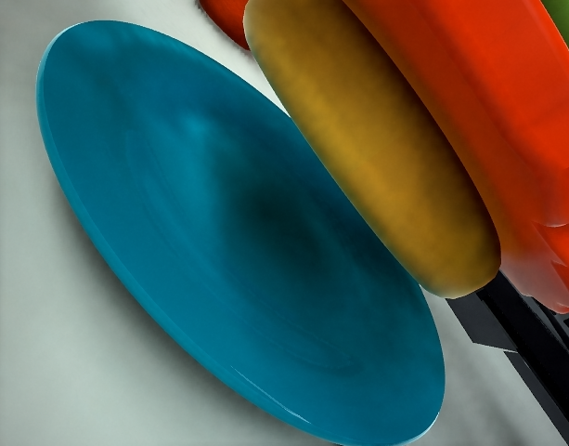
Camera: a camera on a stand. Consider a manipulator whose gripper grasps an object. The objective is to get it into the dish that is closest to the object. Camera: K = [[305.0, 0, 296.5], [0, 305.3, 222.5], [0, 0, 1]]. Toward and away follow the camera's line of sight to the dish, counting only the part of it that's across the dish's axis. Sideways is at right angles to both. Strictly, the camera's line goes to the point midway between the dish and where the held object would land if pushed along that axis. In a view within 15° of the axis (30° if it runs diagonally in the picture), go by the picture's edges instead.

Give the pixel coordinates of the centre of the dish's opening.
[304, 193]
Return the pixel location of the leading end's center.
[343, 165]
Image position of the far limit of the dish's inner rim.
[335, 166]
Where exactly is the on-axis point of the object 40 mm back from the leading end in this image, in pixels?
[550, 14]
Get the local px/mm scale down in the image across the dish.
4.3
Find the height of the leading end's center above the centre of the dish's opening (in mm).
12 mm
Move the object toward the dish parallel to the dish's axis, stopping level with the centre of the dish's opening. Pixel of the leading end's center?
[300, 204]
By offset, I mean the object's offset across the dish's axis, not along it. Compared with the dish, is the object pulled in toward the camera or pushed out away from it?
Pulled in
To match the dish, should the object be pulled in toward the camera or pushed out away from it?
Pushed out
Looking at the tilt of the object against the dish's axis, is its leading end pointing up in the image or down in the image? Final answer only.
up
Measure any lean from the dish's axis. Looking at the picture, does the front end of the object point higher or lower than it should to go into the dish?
higher
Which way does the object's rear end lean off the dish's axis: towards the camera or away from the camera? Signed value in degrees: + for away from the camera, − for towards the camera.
6
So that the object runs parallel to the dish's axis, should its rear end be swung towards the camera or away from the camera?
towards
